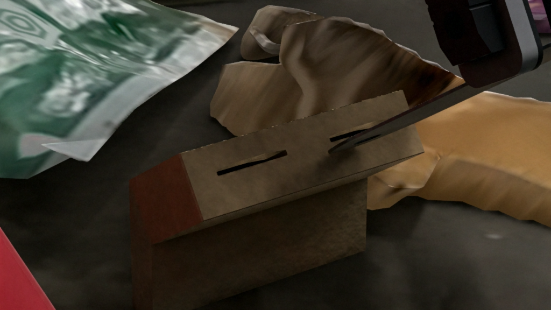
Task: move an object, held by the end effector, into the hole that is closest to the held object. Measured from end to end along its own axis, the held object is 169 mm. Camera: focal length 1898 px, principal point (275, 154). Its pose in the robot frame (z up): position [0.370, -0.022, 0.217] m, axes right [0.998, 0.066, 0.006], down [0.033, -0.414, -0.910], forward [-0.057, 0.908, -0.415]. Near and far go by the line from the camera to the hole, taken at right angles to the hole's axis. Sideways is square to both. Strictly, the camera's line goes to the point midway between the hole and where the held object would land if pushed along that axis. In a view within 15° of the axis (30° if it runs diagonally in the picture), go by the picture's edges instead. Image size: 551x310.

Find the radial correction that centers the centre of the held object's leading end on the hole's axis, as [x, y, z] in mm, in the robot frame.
[5.2, 7.2, 3.1]

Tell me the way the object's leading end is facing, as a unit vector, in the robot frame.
[-0.57, 0.59, -0.57]

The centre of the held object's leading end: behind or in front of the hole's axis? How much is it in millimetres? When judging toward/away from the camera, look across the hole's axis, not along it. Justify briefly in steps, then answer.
Leading end at (343, 148), hole at (362, 128)
Gap along the axis ≈ 0.8 mm
Pushed straight in, it lands at (342, 149)
Its miss has a component of 26.9 px toward the viewer
Scale that way ≈ 3.0 px/mm
Offset = 26.9 / 3.0 = 9.0 mm
Answer: 9.0 mm in front

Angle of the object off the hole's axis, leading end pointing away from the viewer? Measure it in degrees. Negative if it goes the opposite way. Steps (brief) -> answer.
Leading end at (343, 148)
50 mm back along its center line: (455, 96)
If it were straight, that would be at (447, 100)
The difference has a component of 8.4 px away from the viewer
At about 3.15 px/mm, that's 8.4 / 3.15 = 2.7 mm
Its tail end leans asin(2.7 / 50) = 3° that way, so its leading end points toward the viewer
Answer: -3

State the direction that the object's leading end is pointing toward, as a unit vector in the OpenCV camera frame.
[-0.53, 0.26, 0.81]
